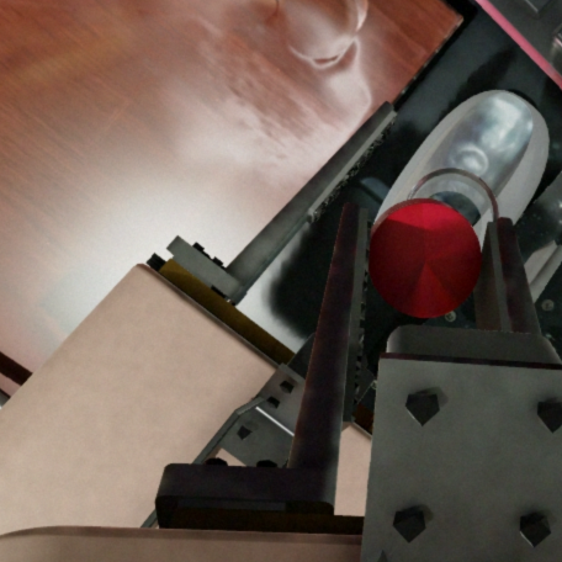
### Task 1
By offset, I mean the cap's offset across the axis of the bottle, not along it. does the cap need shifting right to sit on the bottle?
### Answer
yes
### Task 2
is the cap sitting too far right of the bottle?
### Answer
no
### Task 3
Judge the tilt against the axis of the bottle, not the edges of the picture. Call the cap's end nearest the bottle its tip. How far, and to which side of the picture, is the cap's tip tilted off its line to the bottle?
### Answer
8.5° to the left
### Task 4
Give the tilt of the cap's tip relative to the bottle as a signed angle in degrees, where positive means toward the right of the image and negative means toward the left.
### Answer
-8.5°
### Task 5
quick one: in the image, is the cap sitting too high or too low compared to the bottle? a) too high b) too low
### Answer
b
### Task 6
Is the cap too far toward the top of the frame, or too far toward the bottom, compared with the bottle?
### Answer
Too far toward the bottom
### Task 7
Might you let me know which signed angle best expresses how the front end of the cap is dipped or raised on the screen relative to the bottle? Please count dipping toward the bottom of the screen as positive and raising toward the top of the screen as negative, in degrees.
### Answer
+4.0°
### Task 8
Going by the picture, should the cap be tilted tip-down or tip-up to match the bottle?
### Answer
tip-up
